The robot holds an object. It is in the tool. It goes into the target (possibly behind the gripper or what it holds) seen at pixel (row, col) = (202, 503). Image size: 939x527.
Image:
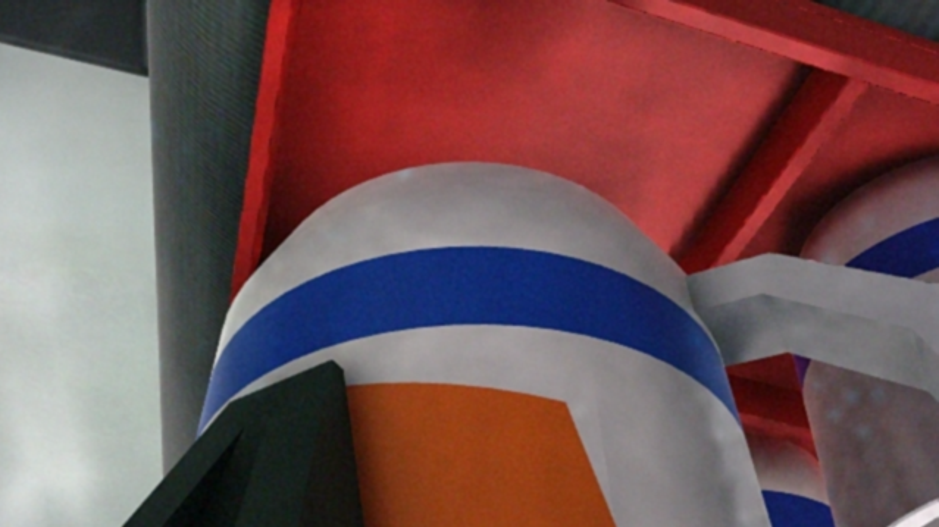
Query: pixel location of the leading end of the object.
(466, 314)
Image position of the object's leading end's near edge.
(475, 156)
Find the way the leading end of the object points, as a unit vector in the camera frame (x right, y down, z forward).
[-0.02, -0.71, 0.71]
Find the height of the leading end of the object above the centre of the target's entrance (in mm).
33.6 mm
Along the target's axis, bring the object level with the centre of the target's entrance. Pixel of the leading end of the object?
(482, 148)
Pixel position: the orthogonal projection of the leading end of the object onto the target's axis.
(492, 369)
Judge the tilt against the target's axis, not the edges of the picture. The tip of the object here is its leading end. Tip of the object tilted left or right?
Left
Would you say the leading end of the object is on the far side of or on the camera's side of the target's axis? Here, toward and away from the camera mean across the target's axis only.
Camera's side
